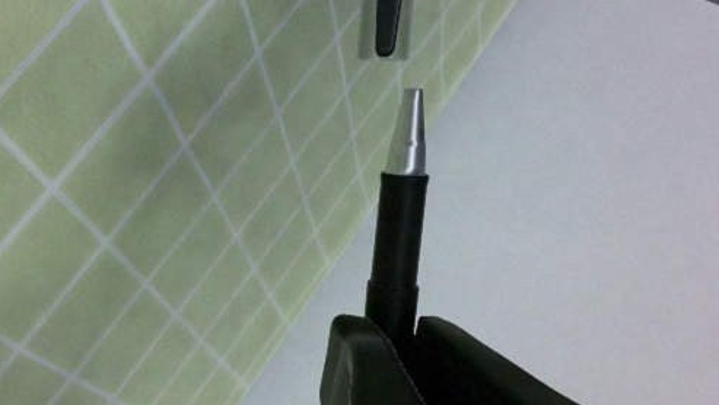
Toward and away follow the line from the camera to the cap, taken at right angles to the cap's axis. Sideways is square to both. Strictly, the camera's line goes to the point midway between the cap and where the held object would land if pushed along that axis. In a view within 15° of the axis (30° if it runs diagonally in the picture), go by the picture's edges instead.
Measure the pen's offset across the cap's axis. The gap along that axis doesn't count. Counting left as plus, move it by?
5.9 mm
